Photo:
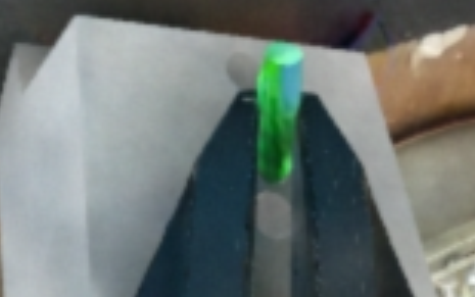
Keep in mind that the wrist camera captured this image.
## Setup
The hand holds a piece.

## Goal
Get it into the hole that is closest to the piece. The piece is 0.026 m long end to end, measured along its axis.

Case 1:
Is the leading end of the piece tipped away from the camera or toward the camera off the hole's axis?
away

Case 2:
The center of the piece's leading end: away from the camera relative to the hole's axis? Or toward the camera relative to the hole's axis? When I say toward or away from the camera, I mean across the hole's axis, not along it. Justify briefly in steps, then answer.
Leading end at (271, 174), hole at (273, 215)
Gap along the axis ≈ 14.6 mm
Pushed straight in, it lands at (230, 205)
Its miss has a component of 30.9 px toward the camera
Scale that way ≈ 4.37 px/mm
Offset = 30.9 / 4.37 = 7.1 mm
Final answer: toward

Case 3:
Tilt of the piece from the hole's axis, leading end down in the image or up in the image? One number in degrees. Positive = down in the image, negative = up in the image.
30

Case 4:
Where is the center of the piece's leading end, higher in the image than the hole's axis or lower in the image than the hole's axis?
higher

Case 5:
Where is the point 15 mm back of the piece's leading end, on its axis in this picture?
(279, 109)

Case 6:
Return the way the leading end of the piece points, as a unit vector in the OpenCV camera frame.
[-0.10, 0.85, 0.52]

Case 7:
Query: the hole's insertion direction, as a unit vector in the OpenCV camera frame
[-0.52, 0.56, 0.64]

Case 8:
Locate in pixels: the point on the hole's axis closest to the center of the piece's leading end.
(316, 185)

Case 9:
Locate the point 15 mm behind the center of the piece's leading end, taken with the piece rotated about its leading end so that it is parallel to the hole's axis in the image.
(319, 138)

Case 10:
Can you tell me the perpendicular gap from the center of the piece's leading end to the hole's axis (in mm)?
9.2
